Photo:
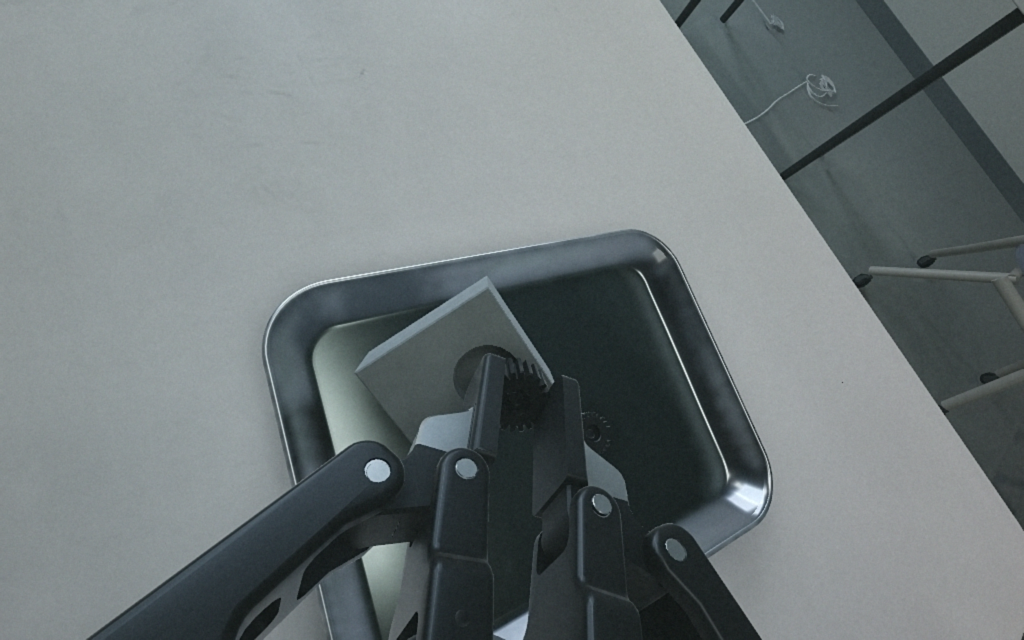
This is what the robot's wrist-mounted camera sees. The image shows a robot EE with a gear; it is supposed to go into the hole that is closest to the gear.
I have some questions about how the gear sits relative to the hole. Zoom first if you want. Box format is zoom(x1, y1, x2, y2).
zoom(430, 280, 620, 470)
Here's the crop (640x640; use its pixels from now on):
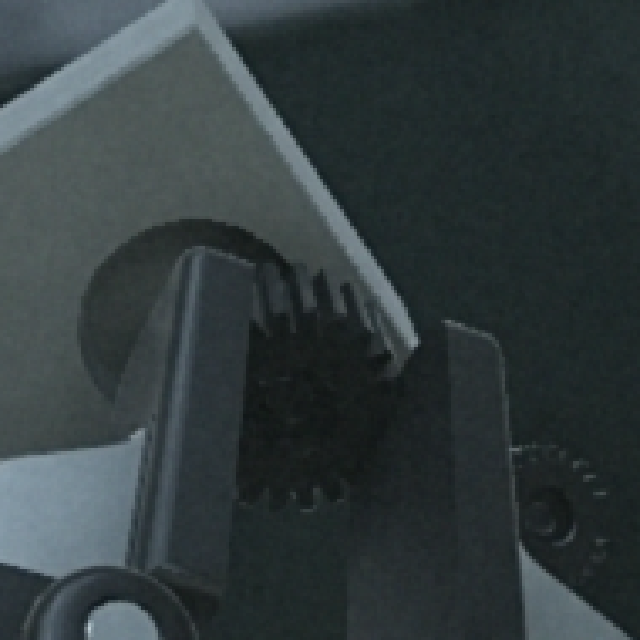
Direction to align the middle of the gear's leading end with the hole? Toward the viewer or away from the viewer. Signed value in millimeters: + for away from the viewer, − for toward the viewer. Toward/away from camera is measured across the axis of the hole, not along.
-3.1
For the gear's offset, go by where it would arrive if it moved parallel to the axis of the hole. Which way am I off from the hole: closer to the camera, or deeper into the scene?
Deeper into the scene.
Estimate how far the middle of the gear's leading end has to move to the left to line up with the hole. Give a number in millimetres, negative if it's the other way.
+8.6
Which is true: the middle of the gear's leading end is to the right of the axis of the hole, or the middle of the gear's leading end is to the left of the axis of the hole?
Right
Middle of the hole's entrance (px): (194, 329)
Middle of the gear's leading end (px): (282, 358)
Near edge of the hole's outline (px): (180, 220)
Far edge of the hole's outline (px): (207, 434)
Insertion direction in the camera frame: [-0.07, -0.26, 0.96]
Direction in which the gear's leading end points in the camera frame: [-0.08, -0.30, 0.95]
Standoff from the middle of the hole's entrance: 2.9 mm
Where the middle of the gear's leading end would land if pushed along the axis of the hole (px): (280, 347)
